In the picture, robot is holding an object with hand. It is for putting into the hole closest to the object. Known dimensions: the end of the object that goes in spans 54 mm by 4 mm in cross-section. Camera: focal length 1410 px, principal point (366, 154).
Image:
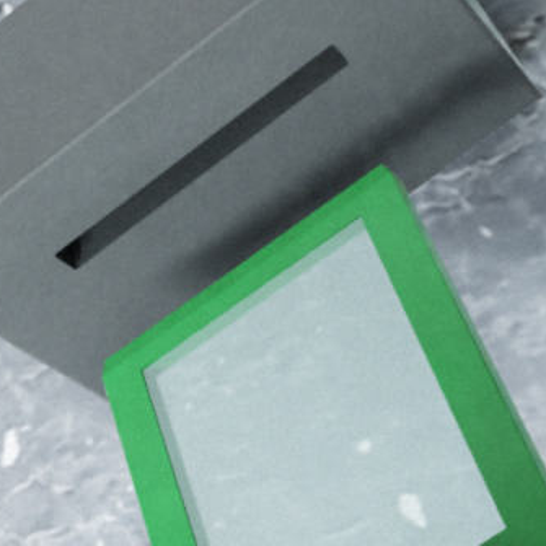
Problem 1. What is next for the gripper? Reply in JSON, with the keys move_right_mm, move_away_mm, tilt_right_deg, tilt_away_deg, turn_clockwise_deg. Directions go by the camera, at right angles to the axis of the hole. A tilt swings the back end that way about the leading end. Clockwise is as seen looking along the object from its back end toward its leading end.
{"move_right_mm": -0.2, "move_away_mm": -4.2, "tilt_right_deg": 0, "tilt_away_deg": -7, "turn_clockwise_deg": 2}
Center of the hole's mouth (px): (200, 160)
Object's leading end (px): (243, 266)
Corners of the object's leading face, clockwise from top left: (101, 359), (380, 161), (391, 169), (114, 365)
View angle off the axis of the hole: 43 deg
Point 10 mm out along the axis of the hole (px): (216, 202)
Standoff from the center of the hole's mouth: 20.2 mm
